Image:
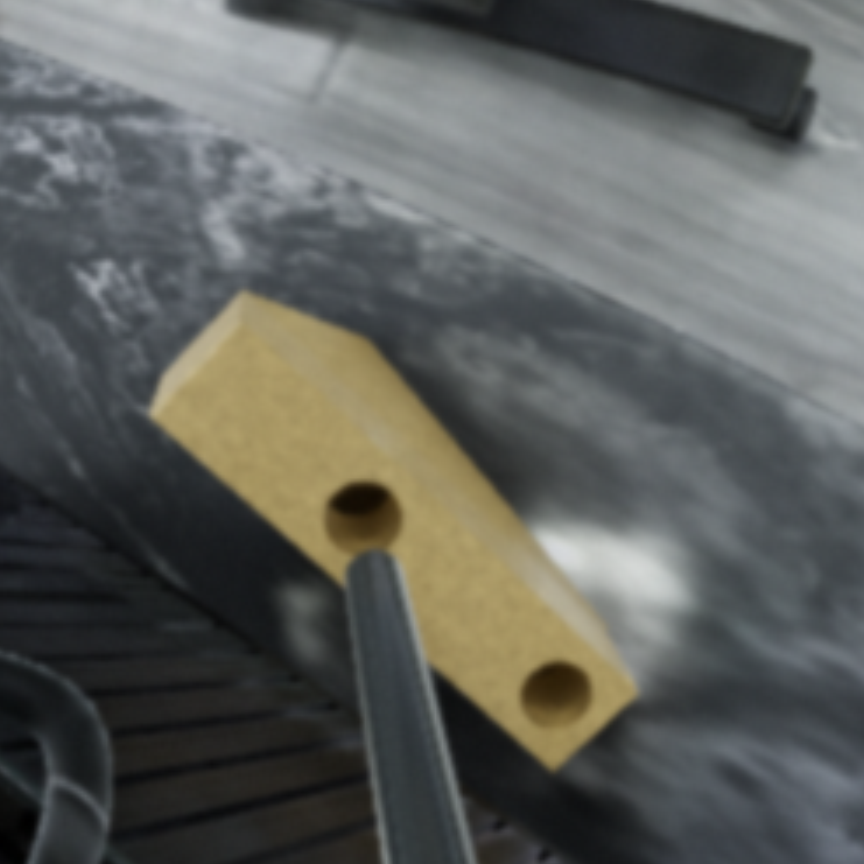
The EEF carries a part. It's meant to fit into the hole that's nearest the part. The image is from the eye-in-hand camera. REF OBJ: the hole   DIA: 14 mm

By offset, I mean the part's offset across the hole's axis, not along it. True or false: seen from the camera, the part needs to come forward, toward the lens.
True
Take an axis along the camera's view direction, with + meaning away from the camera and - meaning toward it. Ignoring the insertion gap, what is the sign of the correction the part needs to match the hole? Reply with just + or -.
-
